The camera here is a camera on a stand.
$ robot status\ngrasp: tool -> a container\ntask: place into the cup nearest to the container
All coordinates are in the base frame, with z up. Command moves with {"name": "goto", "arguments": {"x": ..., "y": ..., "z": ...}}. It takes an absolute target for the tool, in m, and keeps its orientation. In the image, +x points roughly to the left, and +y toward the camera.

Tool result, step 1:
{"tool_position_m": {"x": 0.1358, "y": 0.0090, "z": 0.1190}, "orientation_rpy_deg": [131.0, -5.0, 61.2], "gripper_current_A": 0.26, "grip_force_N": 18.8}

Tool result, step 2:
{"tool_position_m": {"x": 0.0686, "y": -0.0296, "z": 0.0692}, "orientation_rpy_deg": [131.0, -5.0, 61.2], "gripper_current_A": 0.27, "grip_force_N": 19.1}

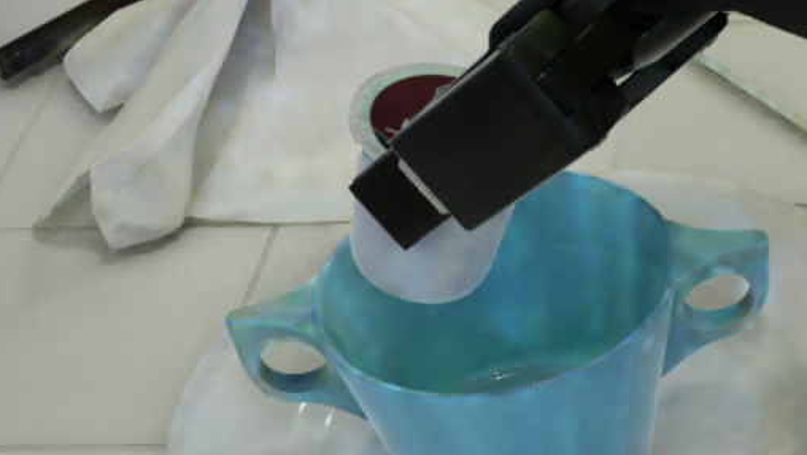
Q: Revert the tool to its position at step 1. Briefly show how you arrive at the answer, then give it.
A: Now at {"x": 0.0686, "y": -0.0296, "z": 0.0692}
Move by {"x": 0.0672, "y": 0.0386, "z": 0.0498}
x: 0.0686 + 0.0672 = 0.1358
y: -0.0296 + 0.0386 = 0.0090
z: 0.0692 + 0.0498 = 0.1190
So: {"name": "goto", "arguments": {"x": 0.1358, "y": 0.0090, "z": 0.1190}}
